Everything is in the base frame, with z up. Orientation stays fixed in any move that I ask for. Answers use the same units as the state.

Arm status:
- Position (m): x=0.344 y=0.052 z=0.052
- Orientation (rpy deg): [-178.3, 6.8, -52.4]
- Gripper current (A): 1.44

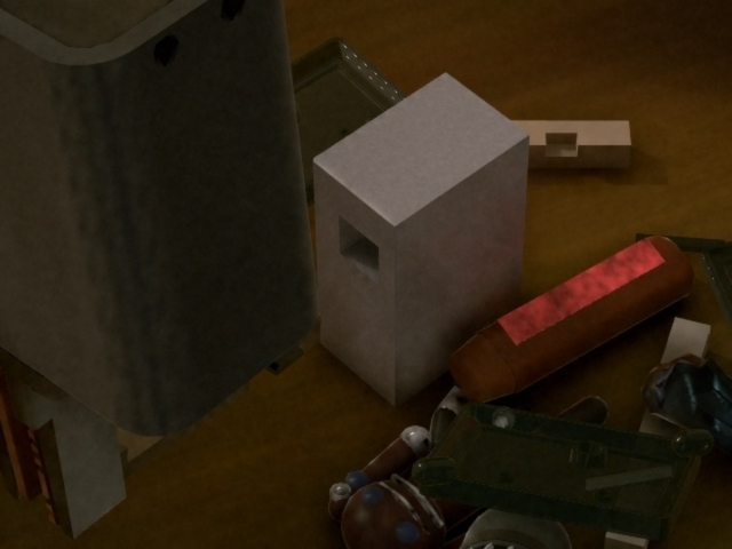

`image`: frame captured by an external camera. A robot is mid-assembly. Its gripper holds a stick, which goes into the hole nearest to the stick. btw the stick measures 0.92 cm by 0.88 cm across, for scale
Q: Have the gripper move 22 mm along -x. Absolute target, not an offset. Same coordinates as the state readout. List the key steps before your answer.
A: Now at x=0.344 y=0.052 z=0.052
Move by x=-0.022 y=0.000 z=0.000
x: 0.344 - 0.022 = 0.322
y: 0.052 + 0.000 = 0.052
z: 0.052 + 0.000 = 0.052
So: x=0.322 y=0.052 z=0.052
